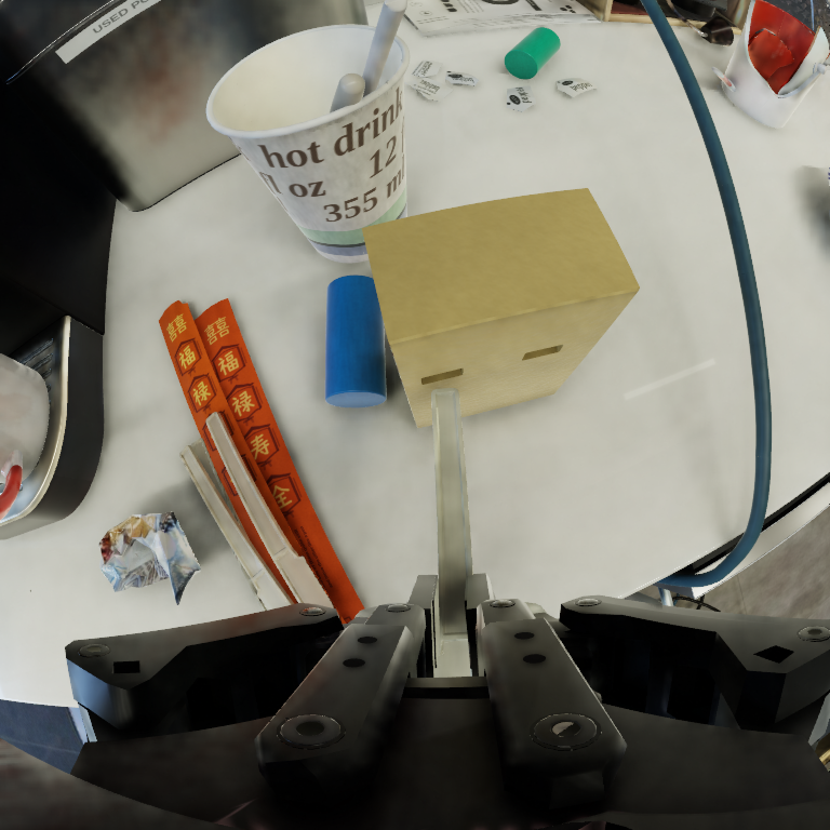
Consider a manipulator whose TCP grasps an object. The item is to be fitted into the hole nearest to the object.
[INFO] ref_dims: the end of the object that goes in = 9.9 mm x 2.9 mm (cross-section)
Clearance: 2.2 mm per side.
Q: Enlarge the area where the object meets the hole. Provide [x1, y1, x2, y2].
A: [370, 330, 510, 470]
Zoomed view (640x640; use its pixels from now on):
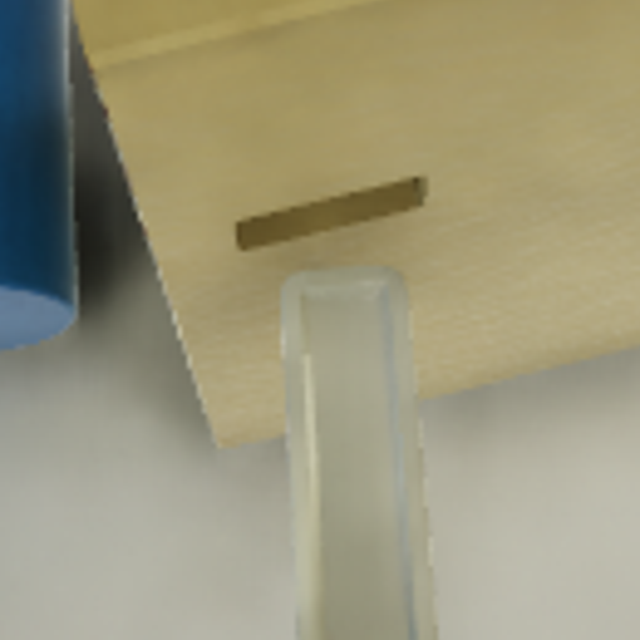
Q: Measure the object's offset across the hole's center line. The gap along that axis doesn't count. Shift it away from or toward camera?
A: Toward
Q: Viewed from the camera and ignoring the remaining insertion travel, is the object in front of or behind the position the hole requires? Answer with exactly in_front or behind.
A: behind
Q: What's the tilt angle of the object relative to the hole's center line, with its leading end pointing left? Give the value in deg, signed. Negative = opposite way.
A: -10.6
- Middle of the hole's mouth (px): [331, 214]
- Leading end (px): [342, 272]
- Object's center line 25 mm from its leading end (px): [364, 606]
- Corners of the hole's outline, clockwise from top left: [233, 221], [428, 174], [424, 206], [239, 252]
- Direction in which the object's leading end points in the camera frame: [-0.05, -0.97, 0.23]
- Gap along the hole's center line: 3.1 mm
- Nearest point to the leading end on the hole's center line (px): [342, 253]
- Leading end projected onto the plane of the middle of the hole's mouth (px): [332, 234]
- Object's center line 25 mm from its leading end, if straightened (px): [428, 596]
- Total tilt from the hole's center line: 10.6°
